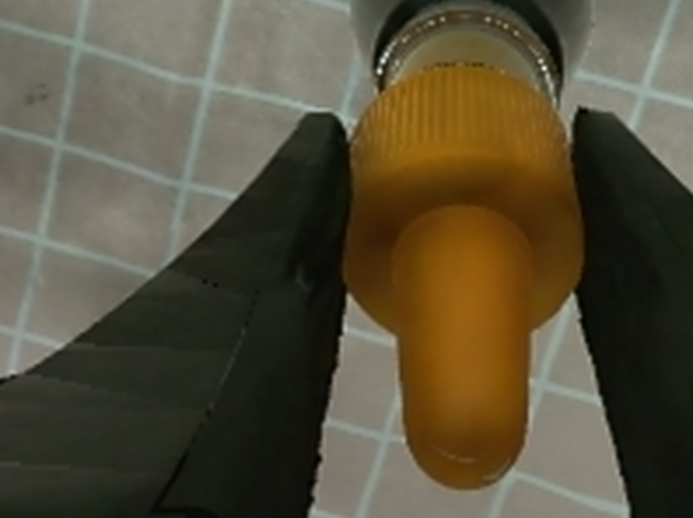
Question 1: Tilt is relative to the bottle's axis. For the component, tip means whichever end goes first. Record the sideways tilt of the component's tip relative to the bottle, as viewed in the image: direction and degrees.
Left, 4°
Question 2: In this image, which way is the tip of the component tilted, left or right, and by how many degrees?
Left, 4 degrees
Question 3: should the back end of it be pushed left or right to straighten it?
left
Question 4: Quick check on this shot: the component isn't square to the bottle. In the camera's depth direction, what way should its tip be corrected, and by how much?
Away from the camera, 8°
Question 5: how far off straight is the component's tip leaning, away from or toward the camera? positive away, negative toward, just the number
-8°
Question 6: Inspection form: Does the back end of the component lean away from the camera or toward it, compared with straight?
The back end leans 8° away from the camera.
